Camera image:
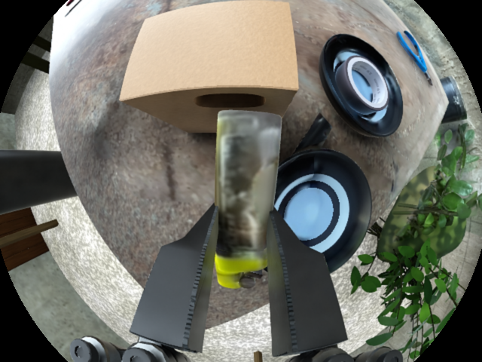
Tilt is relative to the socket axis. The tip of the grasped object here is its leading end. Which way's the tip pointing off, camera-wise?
Toward the camera.
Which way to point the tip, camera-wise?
Away from the camera.
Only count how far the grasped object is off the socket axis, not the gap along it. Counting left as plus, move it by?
8.0 mm
